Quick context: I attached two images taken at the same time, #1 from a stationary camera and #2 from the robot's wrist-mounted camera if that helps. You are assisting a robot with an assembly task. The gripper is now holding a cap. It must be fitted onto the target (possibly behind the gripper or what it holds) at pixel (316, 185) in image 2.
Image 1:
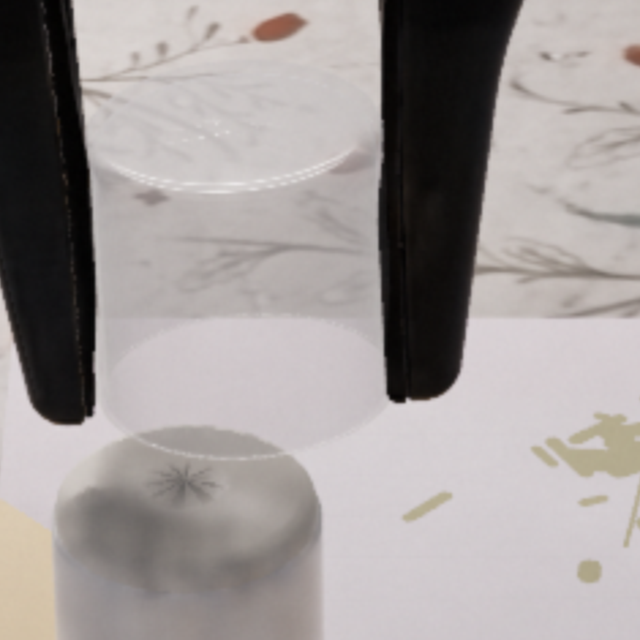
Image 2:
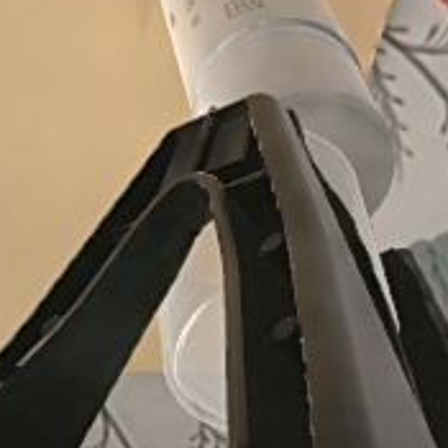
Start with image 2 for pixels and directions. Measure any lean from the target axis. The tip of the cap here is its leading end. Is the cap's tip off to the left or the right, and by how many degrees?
The right, 4°

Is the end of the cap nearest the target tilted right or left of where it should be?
right

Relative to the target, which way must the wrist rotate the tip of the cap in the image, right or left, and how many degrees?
Left, 4 degrees

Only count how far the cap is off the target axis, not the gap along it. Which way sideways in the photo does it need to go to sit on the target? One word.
right

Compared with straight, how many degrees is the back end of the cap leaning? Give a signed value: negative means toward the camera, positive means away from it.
+3°

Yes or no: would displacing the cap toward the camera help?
No
